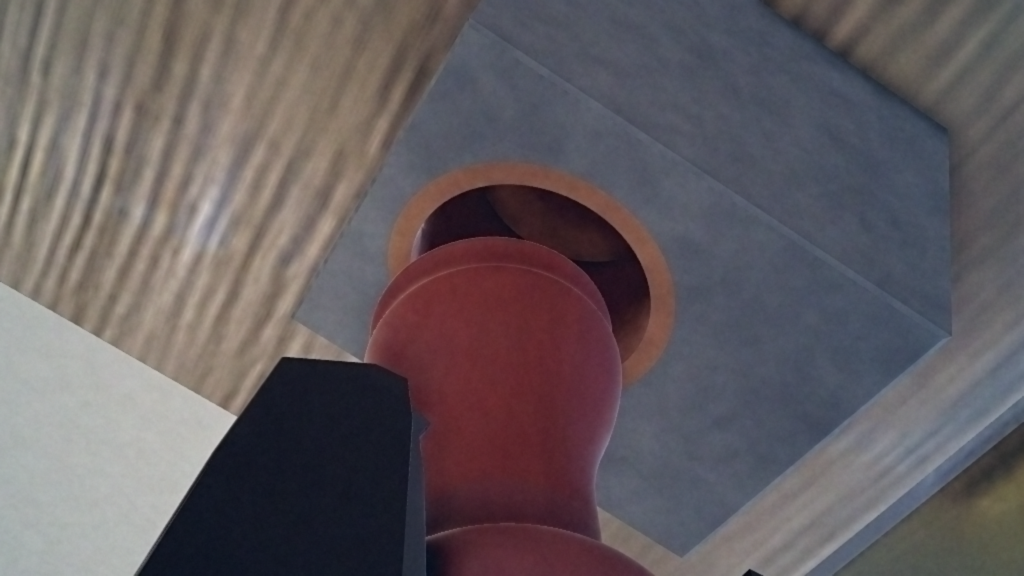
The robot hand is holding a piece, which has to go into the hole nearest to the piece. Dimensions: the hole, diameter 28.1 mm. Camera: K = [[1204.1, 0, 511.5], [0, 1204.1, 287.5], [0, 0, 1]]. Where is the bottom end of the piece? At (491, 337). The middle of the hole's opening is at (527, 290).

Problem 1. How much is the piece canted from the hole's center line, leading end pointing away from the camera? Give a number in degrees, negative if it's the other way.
11

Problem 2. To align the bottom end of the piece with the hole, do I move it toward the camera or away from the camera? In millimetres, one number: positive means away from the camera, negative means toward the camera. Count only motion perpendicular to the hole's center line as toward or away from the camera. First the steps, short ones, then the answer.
Leading end at (491, 337), hole at (527, 290)
Gap along the axis ≈ 13.3 mm
Pushed straight in, it lands at (524, 264)
Its miss has a component of 22.9 px toward the camera
Scale that way ≈ 6.88 px/mm
Offset = 22.9 / 6.88 = 3.3 mm
Answer: 3.3

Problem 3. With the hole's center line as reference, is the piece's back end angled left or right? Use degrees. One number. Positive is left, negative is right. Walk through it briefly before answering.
Leading end at (491, 337)
30 mm back along its center line: (498, 542)
If it were straight, that would be at (390, 557)
The difference has a component of 91.7 px right
At about 12.05 px/mm, that's 91.7 / 12.05 = 7.6 mm
Its back end leans asin(7.6 / 30) = 15° that way, so its leading end points left
Answer: -15
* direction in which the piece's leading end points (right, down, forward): [-0.04, -0.52, 0.85]
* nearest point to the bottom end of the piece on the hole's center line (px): (495, 365)
